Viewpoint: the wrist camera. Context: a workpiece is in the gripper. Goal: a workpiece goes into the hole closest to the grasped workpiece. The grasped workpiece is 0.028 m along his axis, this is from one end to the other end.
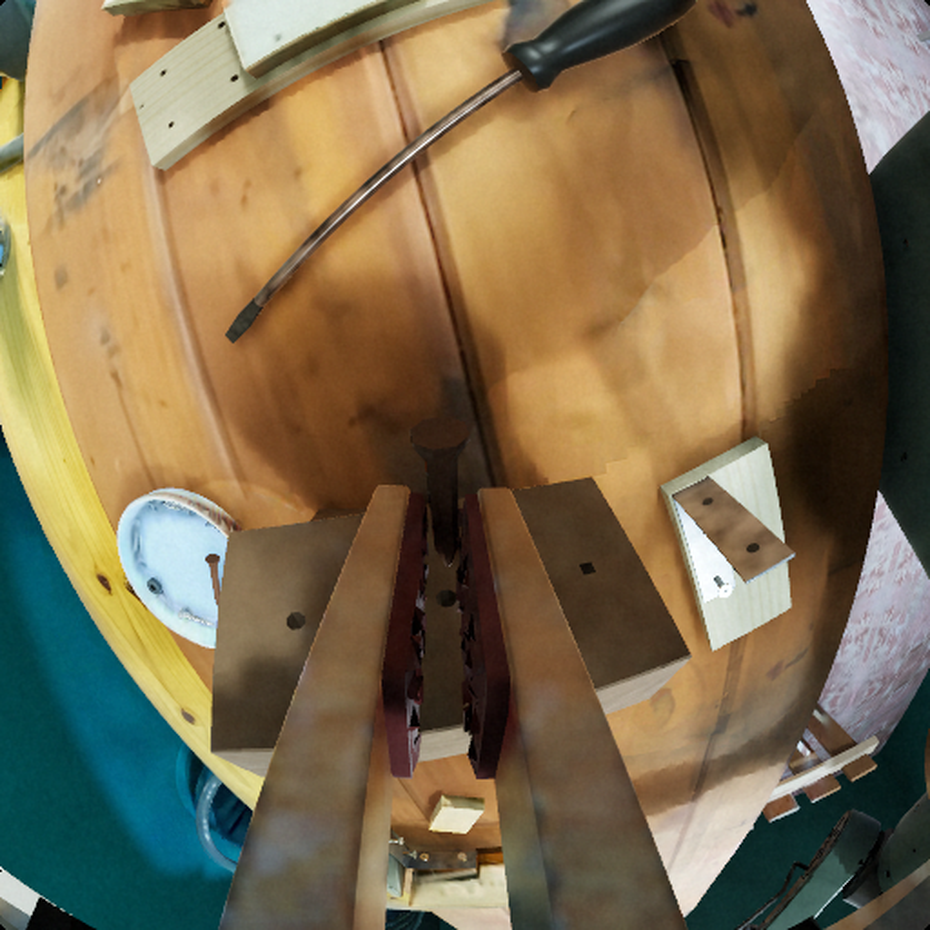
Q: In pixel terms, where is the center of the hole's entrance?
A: [446, 598]
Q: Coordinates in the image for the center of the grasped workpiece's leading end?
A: [447, 564]
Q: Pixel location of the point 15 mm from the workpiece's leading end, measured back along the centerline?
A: [443, 501]
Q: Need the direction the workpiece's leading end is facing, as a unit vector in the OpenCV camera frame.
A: [0.02, 0.80, 0.61]
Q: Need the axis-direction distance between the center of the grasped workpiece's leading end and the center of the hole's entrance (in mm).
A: 29.0
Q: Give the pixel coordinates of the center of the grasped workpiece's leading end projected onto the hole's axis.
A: [443, 520]
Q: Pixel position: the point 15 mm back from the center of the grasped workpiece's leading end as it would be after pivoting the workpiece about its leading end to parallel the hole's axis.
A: [446, 507]
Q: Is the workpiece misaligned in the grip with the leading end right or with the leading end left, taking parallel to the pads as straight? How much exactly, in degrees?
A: 4.0° right
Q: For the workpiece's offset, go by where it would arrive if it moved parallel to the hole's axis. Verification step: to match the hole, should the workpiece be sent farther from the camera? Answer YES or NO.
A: YES
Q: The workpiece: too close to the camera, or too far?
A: Too close
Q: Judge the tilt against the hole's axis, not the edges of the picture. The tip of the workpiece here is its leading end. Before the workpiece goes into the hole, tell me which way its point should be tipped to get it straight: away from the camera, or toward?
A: Away
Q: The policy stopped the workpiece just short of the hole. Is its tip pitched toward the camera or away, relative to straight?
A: Its tip is pitched toward the camera.
